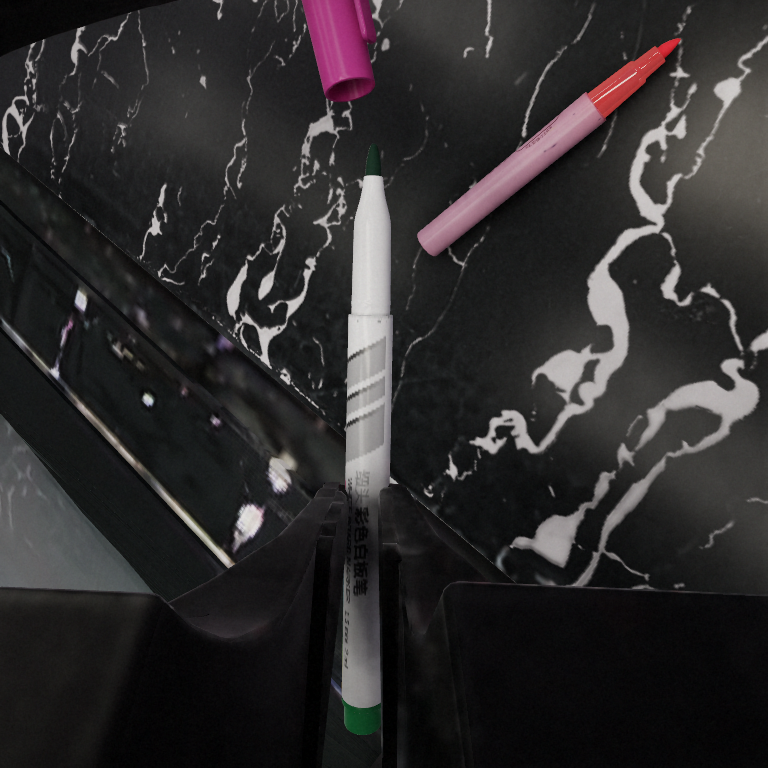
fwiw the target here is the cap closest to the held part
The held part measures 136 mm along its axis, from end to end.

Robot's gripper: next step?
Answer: Swing the held part's tail end 15° right and 7° closer to the camera, pivoting on its leading end. Move the held part 2 mm left and 3 mm closer to the camera. Then guide it straight in.

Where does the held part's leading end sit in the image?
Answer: (374, 143)

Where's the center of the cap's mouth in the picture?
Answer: (350, 90)

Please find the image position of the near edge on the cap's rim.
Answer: (347, 80)

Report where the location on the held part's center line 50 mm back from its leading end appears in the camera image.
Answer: (369, 376)

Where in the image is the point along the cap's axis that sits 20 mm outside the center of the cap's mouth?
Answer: (371, 184)

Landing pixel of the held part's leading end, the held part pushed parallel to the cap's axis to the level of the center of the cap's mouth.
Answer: (362, 92)
